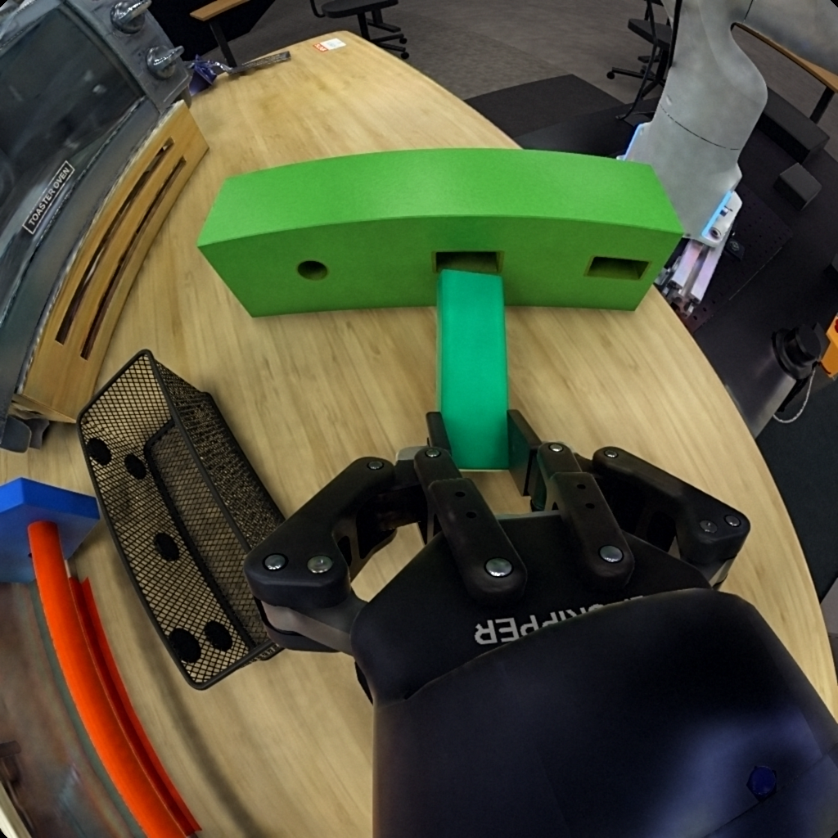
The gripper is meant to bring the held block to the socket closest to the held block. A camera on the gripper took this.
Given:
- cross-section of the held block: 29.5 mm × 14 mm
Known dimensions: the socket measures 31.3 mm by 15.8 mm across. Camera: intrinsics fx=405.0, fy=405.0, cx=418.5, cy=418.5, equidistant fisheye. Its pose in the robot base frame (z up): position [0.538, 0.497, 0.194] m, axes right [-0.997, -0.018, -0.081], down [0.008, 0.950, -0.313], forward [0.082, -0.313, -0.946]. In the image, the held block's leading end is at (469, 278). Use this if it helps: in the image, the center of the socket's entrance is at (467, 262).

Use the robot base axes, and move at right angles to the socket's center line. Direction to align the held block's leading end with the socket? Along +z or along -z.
+z

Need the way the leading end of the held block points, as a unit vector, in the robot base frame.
[-0.01, -0.99, 0.13]

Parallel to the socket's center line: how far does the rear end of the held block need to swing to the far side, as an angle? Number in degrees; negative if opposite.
-8

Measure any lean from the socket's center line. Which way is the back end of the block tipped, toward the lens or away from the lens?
Away from the lens

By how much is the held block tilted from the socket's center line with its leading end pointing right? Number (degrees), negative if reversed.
+1

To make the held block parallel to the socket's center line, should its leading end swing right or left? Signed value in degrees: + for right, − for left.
-1

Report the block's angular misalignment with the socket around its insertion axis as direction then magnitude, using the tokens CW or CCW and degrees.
CW 13

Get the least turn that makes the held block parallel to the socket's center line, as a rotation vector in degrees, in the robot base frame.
[8, 0, 1]

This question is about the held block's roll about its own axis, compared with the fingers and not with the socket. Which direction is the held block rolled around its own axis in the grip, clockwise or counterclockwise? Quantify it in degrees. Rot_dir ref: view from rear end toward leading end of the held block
6° clockwise

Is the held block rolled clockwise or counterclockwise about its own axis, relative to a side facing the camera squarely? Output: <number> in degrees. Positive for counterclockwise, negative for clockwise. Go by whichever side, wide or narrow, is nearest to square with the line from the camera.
-16

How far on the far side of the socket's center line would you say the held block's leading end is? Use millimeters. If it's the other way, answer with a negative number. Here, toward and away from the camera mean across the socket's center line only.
+2

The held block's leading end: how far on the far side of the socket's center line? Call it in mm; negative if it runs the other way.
+2

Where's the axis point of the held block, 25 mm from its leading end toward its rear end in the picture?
(470, 325)

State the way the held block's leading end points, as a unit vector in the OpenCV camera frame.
[0.02, -0.98, 0.18]

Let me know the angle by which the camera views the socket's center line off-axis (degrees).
50

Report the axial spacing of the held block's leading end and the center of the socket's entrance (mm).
9

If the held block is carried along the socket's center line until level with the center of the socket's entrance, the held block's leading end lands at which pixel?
(468, 264)

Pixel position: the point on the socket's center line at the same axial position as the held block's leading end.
(468, 276)

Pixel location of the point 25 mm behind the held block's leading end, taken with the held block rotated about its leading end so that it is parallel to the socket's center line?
(471, 322)

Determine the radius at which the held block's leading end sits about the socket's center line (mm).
2
